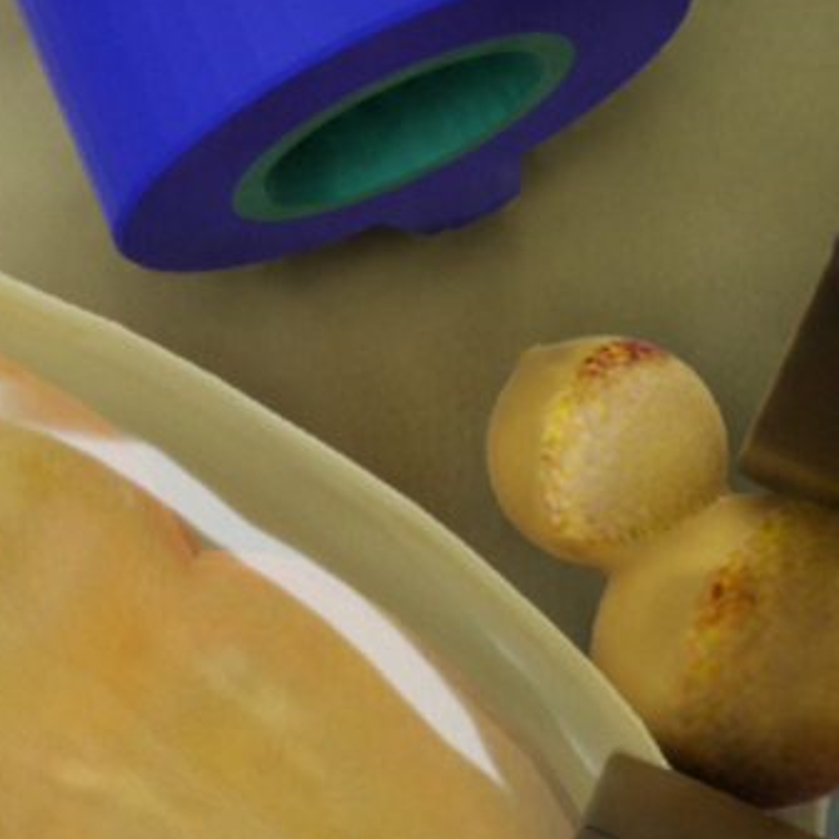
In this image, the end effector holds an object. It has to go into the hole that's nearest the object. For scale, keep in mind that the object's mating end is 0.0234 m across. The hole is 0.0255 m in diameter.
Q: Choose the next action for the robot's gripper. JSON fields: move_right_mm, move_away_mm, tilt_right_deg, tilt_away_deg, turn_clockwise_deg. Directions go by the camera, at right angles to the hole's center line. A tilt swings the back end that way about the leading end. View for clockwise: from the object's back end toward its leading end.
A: {"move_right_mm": -2.0, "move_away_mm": -2.6, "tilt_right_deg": -12, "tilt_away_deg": 2, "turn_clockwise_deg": 0}
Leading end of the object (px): x=528, y=352
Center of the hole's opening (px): x=401, y=133
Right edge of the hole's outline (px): x=543, y=64
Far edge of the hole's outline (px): x=418, y=169
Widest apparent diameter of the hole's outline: 309 px
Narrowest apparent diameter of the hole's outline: 86 px
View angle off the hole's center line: 73°
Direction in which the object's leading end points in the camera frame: [-0.52, -0.80, 0.30]
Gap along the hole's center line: 21.3 mm
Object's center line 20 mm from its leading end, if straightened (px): x=629, y=573
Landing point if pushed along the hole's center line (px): x=426, y=130
